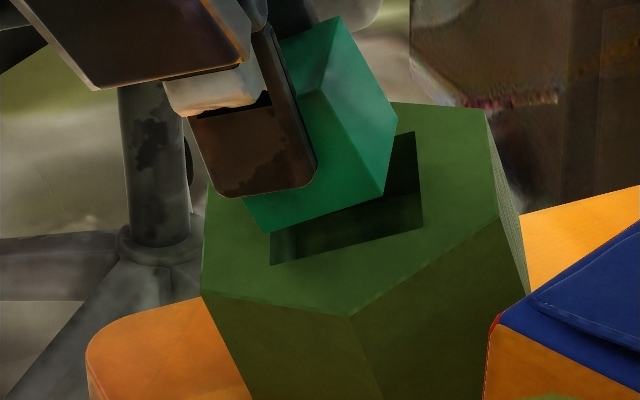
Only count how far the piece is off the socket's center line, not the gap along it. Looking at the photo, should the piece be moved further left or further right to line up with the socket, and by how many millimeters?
Further right, 0.7 mm
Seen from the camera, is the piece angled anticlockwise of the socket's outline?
No
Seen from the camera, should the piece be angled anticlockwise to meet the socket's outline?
Yes
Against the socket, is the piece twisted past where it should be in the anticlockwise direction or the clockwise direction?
clockwise
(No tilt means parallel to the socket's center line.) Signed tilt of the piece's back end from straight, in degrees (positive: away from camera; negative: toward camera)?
+7°
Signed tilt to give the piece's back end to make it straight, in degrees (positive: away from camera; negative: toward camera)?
-7°
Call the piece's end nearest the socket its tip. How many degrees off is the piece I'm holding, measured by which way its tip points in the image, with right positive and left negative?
8°
